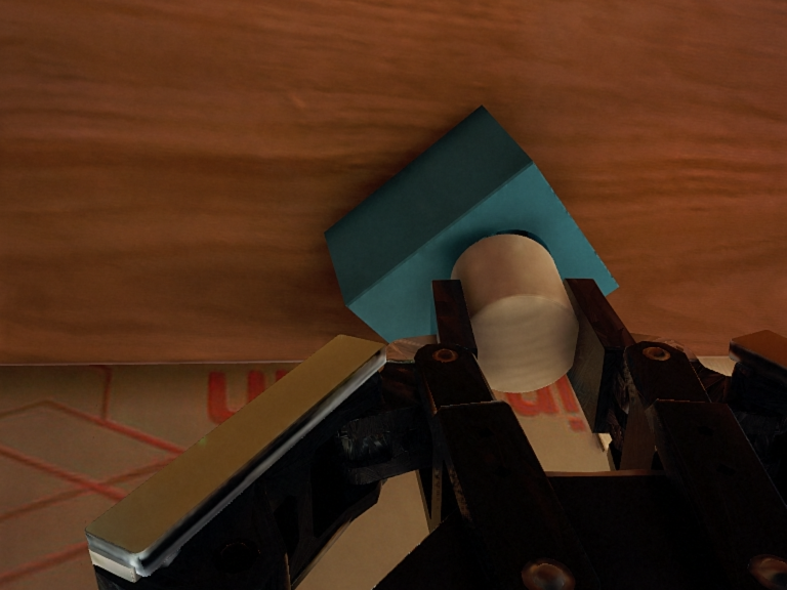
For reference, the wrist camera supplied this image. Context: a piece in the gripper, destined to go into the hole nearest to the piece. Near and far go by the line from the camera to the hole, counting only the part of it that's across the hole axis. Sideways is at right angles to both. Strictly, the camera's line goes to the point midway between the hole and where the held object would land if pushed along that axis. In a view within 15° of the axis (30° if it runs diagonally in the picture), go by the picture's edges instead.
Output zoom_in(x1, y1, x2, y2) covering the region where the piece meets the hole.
zoom_in(400, 160, 620, 380)
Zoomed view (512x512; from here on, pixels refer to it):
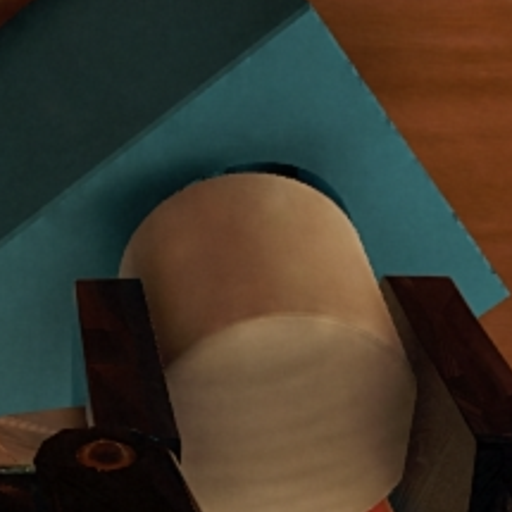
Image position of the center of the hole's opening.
(236, 270)
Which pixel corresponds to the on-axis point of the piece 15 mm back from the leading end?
(259, 353)
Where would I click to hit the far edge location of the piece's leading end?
(292, 369)
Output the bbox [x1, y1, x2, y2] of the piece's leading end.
[118, 171, 364, 381]
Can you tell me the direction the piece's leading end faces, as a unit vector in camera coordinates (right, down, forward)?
[0.00, -0.54, 0.84]
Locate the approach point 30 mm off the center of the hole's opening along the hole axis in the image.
(336, 427)
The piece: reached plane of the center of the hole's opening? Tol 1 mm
no
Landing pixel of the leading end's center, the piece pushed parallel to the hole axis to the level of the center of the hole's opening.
(215, 241)
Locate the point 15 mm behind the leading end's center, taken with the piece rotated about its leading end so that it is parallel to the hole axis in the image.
(290, 359)
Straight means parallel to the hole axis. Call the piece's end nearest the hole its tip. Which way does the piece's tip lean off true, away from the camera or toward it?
Away
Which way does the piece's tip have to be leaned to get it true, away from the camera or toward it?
Toward
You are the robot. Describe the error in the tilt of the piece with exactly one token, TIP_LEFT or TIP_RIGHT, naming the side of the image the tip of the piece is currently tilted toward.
TIP_RIGHT
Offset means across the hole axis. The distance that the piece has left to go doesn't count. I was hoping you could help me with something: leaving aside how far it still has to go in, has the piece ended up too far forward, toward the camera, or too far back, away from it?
forward
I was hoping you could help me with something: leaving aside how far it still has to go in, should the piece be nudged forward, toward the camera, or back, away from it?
back
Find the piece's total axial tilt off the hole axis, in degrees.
14
